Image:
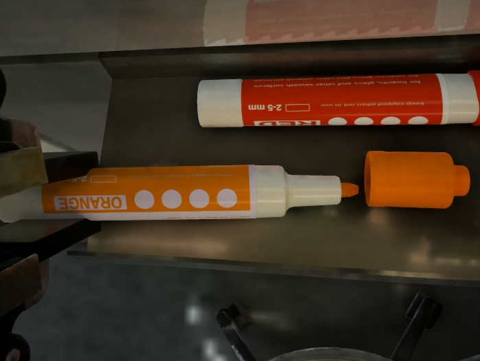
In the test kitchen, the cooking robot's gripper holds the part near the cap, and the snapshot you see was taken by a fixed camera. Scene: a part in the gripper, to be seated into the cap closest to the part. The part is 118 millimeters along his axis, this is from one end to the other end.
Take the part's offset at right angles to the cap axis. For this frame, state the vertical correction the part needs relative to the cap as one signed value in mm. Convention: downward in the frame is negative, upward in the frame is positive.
+3.6 mm

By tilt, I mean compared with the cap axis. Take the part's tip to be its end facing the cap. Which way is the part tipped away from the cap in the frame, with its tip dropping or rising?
rising

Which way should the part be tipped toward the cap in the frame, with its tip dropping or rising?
dropping

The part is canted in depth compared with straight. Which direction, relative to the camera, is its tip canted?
Away from the camera
